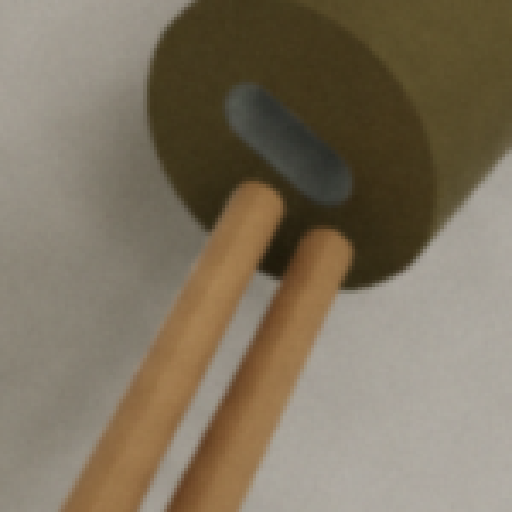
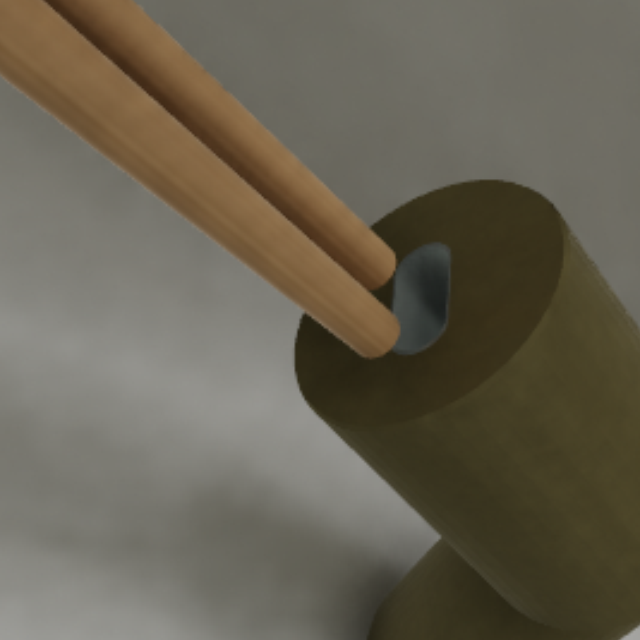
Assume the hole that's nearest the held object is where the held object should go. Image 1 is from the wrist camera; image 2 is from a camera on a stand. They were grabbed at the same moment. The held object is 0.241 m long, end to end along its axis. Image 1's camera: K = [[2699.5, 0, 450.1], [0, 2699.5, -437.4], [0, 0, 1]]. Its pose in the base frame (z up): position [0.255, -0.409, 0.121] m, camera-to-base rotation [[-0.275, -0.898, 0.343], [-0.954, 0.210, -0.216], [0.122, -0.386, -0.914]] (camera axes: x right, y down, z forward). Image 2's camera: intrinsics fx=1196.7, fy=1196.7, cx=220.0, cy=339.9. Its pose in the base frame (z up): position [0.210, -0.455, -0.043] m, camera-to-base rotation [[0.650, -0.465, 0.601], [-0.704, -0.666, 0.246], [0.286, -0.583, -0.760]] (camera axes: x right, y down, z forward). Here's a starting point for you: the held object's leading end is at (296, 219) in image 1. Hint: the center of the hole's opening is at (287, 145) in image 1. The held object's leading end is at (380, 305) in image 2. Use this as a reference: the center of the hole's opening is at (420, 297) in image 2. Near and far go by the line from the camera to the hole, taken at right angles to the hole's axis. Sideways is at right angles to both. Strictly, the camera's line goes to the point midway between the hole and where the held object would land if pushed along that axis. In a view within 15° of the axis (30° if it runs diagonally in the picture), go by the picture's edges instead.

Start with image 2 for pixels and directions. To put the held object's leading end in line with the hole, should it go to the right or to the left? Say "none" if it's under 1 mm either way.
right
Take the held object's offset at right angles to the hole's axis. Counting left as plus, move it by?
-3.4 mm
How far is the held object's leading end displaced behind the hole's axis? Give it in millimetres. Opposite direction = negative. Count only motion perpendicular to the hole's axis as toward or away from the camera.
-4.0
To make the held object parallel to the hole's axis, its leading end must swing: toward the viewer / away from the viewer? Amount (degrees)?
toward, 11°
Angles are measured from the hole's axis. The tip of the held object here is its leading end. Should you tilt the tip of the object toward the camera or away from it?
toward
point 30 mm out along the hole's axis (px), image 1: (104, 329)
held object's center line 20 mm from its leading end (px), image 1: (219, 373)
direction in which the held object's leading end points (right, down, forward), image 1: [0.27, -0.43, 0.86]
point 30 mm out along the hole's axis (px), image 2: (240, 85)
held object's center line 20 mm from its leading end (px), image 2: (258, 199)
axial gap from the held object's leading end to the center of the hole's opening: 5.4 mm
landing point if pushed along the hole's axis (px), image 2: (410, 338)
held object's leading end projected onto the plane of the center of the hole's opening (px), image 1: (326, 188)
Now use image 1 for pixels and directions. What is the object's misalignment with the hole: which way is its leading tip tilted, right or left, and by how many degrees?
Left, 12 degrees
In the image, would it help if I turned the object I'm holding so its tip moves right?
Yes
